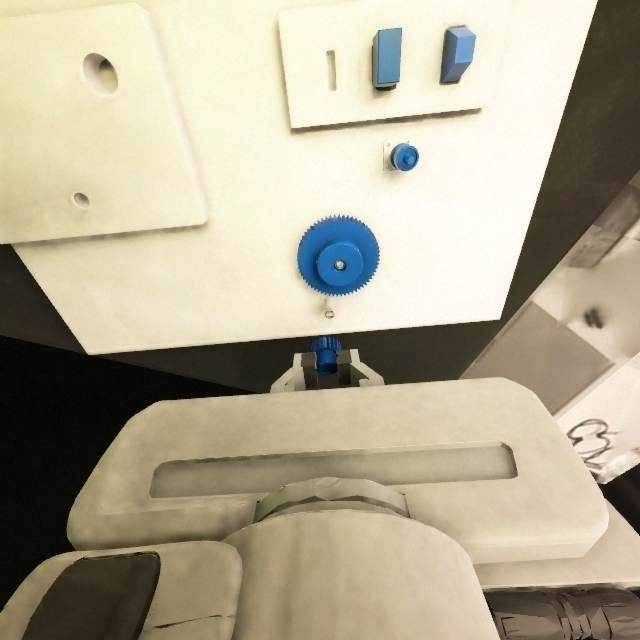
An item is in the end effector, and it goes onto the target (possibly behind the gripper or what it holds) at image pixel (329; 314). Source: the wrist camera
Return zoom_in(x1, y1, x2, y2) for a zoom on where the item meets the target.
zoom_in(280, 290, 380, 390)
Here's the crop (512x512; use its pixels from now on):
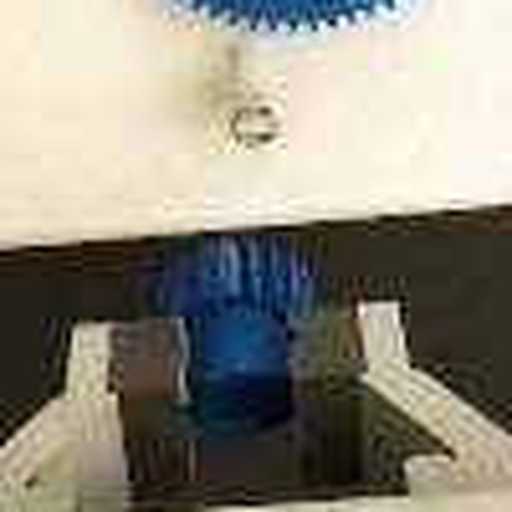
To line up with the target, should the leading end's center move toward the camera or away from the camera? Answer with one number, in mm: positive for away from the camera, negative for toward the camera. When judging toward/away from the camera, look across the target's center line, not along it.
-9.0
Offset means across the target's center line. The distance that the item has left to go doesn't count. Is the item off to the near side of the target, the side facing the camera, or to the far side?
far
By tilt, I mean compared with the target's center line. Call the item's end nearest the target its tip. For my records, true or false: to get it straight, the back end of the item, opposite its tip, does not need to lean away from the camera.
True
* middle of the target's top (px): [255, 127]
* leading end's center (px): [235, 287]
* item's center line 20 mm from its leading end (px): [241, 399]
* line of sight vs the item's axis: 48°
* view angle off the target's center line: 33°
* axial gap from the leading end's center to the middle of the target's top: 27.7 mm
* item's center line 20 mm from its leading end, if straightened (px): [241, 383]
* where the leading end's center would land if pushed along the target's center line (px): [228, 177]
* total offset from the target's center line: 10.3 mm
